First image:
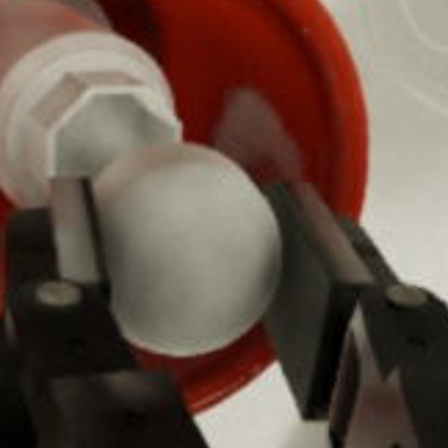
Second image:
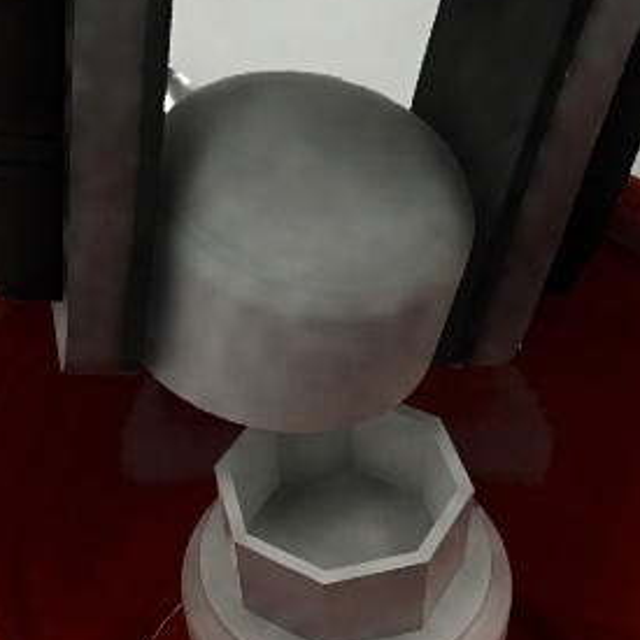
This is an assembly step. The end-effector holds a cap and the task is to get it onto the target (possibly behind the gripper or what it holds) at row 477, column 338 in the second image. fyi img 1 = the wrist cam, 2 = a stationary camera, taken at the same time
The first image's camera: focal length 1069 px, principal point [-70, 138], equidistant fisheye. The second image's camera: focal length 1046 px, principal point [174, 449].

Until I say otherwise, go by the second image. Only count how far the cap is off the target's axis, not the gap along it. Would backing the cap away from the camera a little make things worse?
Yes
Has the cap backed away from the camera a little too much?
Yes
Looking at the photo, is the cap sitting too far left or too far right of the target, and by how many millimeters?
Too far left, 5.5 mm
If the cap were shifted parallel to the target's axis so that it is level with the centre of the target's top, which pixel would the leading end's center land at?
[283, 420]
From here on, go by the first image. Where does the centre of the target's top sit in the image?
[116, 156]
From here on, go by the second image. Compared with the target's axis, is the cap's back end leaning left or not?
No
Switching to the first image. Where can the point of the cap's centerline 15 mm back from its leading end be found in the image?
[188, 262]
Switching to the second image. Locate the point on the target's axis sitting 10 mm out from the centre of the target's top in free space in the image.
[337, 410]
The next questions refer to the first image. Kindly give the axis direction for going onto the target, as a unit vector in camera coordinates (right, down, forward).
[-0.19, -0.26, 0.95]
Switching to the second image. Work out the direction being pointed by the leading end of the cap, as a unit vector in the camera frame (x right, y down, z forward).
[-0.14, 0.57, 0.81]
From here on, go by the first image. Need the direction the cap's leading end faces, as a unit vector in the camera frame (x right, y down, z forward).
[0.05, -0.11, 0.99]
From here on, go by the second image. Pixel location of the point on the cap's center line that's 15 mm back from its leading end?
[312, 176]
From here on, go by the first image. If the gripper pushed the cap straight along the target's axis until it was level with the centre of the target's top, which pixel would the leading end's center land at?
[132, 206]
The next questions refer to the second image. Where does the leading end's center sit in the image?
[274, 297]
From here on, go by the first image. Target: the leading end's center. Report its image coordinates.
[171, 241]
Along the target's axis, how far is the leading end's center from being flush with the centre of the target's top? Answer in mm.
17.5 mm
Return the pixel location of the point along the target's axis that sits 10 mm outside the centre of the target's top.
[138, 173]
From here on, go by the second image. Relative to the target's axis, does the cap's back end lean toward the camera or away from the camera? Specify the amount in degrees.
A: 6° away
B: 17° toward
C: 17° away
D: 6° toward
D
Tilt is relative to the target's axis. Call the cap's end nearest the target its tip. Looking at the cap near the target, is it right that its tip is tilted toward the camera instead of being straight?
No
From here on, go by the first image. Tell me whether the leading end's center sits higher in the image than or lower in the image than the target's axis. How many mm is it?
Lower, 9.3 mm
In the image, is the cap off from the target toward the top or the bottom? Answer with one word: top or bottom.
bottom
